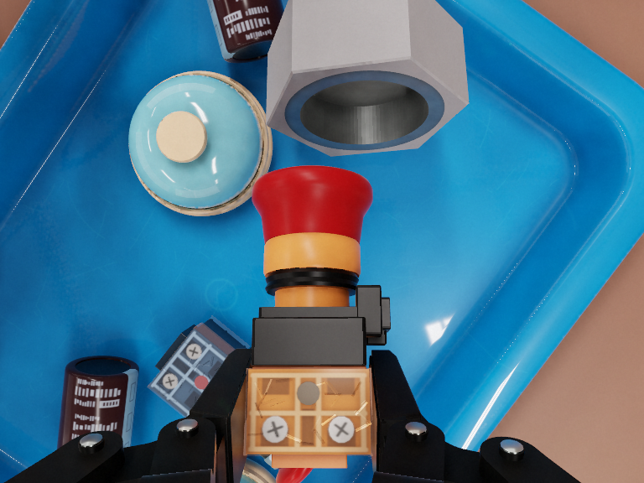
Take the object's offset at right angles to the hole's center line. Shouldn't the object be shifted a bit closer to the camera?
No

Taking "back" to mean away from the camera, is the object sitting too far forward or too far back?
too far forward

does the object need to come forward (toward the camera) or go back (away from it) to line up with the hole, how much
back, 3 mm

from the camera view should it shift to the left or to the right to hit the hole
to the right
